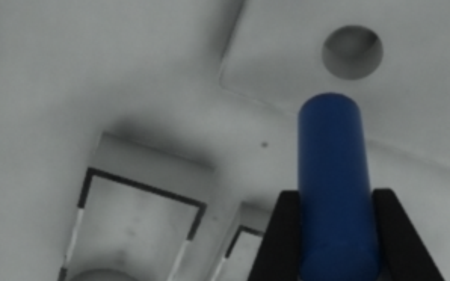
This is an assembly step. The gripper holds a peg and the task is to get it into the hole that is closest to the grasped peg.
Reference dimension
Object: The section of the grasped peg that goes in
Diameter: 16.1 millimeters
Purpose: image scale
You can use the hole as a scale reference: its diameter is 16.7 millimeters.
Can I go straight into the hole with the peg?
Not yet. Tilt the peg's back end 3° to the near side, pivoting on its leading end. Shift the peg 7 mm right and 4 mm to the near side. Then slide it straight in.
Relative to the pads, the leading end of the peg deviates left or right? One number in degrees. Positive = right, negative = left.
1
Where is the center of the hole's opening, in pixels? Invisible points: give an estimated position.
(352, 53)
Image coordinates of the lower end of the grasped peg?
(329, 118)
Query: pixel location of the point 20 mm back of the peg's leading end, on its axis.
(333, 170)
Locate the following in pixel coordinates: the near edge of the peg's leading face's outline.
(327, 91)
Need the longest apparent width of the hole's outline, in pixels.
62
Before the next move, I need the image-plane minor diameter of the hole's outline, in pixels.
54
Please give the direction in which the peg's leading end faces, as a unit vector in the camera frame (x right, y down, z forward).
[0.01, -0.64, 0.77]
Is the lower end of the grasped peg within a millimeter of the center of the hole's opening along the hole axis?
no
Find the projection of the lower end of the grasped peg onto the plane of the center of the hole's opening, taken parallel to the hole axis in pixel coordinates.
(327, 68)
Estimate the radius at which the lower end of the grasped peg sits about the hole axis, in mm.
8
